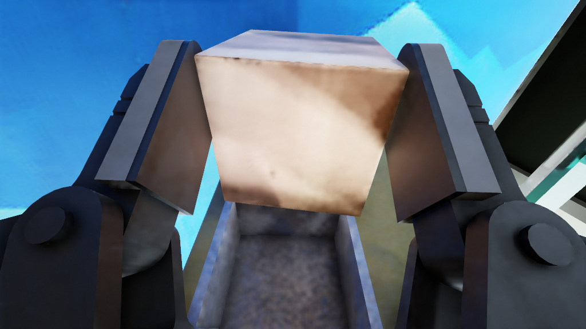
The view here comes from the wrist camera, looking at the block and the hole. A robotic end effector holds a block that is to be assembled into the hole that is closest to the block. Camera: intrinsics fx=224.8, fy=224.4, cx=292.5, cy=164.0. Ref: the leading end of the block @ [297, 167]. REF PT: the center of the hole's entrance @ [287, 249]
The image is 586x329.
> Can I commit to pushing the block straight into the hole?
Not yet. Roll the block 6.2 degrees anticlockwise, as seen from its rear end. Shift the block 3 mm to the left and 30 mm toward the viewer. Then guide it straight in.

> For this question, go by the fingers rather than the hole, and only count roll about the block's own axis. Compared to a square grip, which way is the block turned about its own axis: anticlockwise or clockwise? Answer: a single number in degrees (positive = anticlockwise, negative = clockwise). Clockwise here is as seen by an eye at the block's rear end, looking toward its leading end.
-4.4

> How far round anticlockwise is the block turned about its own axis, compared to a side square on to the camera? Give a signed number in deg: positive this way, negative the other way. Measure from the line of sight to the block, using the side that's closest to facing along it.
-3.6

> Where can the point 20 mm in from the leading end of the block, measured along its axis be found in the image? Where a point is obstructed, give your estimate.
[300, 126]

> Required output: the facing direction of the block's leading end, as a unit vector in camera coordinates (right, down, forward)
[-0.04, 0.79, 0.61]

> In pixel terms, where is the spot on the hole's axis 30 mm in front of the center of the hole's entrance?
[289, 193]

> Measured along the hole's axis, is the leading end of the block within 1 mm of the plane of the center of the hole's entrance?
No

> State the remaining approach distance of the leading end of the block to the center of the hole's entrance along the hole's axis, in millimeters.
16 mm

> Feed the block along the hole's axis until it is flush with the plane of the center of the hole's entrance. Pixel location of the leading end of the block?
[296, 193]

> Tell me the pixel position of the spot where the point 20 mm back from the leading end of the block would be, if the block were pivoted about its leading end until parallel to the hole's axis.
[300, 127]

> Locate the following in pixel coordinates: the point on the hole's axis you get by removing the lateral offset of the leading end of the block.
[288, 223]

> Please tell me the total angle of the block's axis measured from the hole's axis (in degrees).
1.0
